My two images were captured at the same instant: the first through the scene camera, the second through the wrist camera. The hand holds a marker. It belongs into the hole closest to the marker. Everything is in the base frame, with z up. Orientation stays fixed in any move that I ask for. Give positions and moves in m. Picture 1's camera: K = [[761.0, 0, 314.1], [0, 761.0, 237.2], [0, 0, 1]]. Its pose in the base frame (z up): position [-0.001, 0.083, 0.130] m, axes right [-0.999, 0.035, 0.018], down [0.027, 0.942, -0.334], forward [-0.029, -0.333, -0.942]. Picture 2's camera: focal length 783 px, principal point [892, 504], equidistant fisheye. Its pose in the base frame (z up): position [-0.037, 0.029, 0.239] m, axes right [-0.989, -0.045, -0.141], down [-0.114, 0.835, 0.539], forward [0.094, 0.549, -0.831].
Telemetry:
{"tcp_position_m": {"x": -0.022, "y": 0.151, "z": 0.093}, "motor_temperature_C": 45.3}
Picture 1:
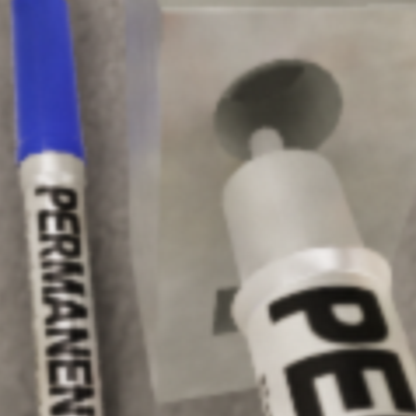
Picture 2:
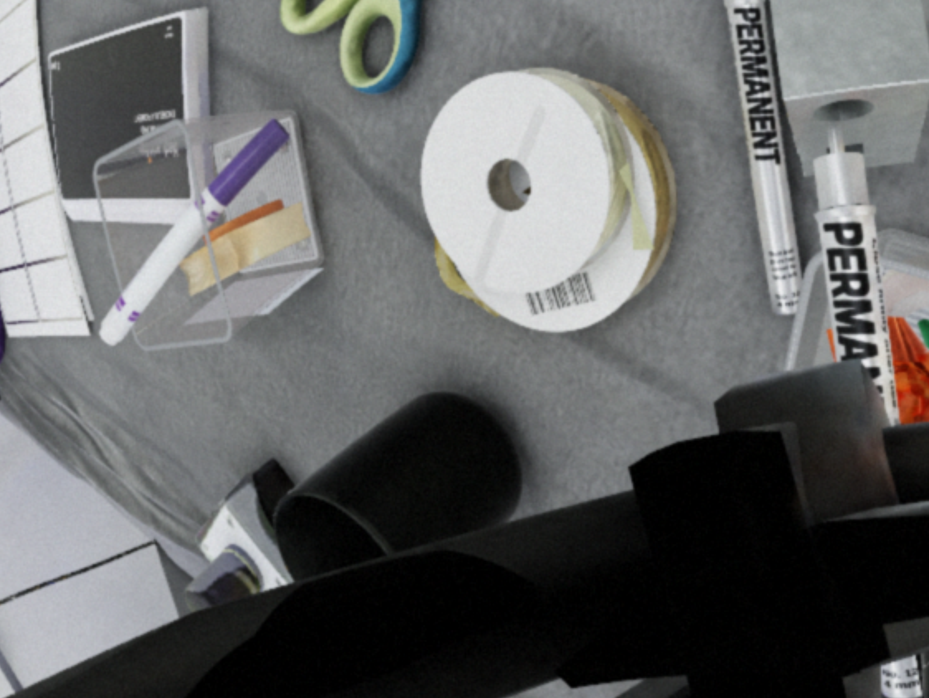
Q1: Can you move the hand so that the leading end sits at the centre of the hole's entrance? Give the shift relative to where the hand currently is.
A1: {"x": -0.002, "y": -0.003, "z": -0.002}
